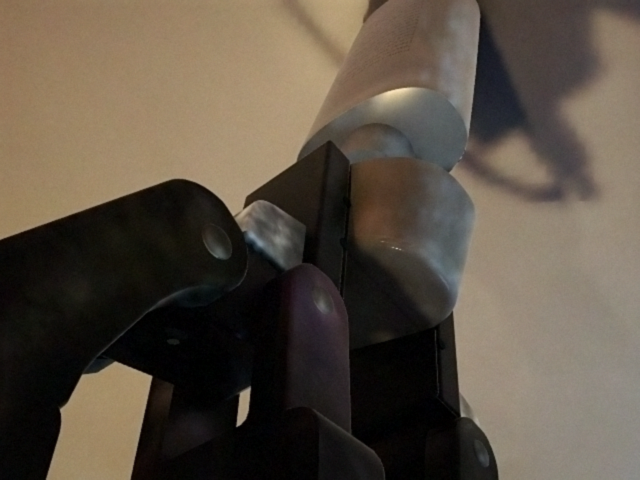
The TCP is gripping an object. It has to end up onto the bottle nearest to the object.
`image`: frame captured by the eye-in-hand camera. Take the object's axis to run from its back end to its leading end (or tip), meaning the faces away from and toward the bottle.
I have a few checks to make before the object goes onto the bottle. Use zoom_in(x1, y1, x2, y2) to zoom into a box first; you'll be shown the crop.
zoom_in(220, 30, 580, 390)
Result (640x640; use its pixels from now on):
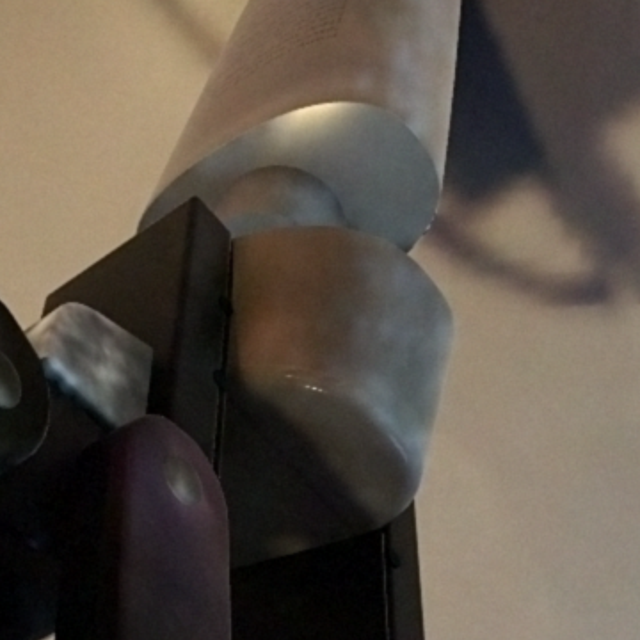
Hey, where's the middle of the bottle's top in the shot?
x=264, y=275
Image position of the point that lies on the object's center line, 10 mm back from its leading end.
x=235, y=410
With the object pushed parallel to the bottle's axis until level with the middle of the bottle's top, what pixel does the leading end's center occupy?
x=289, y=235
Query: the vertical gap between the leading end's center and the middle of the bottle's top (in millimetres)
25.3
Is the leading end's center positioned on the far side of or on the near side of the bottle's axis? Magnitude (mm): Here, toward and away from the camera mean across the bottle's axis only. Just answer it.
6.6 mm to the near side
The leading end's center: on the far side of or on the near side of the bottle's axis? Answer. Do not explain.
Near side
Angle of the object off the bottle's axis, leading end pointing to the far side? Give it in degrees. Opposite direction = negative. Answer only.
-13
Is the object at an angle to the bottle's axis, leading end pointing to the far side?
No
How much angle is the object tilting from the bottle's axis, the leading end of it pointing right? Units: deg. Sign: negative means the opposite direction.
3
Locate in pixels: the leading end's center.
x=258, y=344
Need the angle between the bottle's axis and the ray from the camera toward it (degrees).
31
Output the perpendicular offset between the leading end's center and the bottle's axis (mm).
6.8
